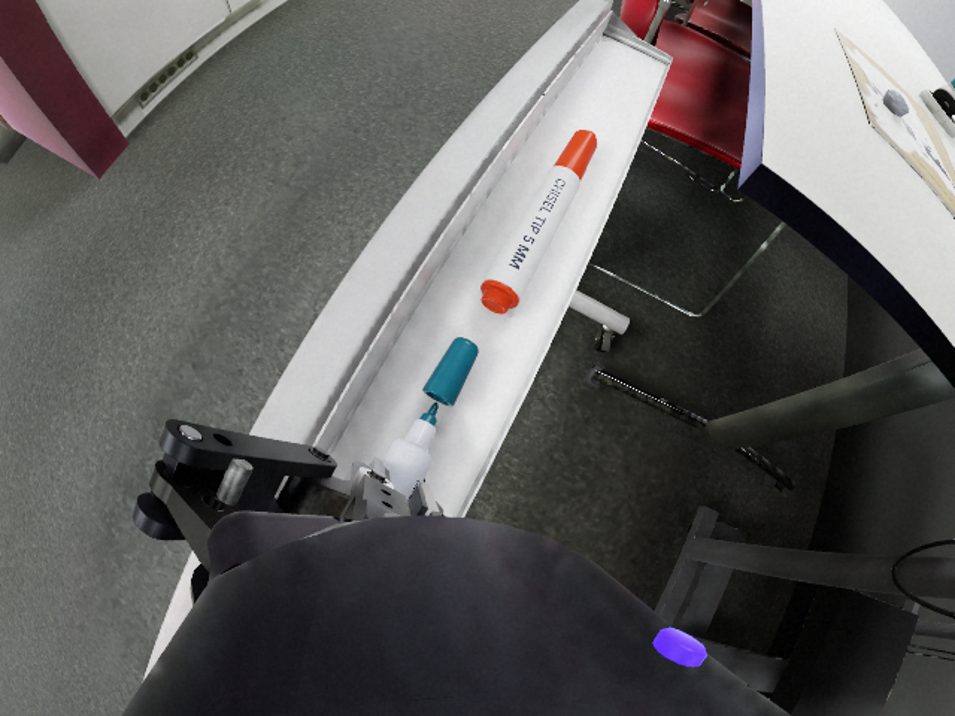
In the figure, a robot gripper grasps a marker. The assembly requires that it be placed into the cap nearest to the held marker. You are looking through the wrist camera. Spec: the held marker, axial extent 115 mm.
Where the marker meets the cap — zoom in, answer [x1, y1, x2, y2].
[350, 350, 500, 500]
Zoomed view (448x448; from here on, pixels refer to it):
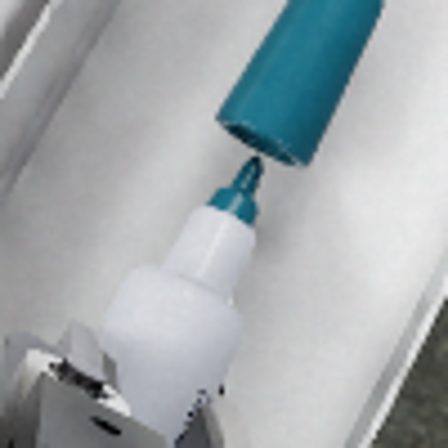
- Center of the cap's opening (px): [260, 144]
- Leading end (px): [260, 154]
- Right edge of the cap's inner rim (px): [294, 163]
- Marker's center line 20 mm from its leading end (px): [202, 269]
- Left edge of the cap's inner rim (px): [225, 126]
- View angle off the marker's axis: 67.4°
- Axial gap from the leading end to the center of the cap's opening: 1.2 mm
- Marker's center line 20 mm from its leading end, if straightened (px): [196, 272]
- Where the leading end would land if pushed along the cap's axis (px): [264, 147]
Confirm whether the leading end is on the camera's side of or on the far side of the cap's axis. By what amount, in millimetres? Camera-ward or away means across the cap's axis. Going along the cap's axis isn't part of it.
Hard to tell from this view: probably between 7.0 mm to the camera's side and 12.0 mm to the far side. I'd look again from closer, or from another side.
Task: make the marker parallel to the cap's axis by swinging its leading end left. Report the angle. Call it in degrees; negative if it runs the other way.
-1.9
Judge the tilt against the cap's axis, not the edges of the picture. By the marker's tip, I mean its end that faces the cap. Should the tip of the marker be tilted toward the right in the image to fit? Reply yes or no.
yes
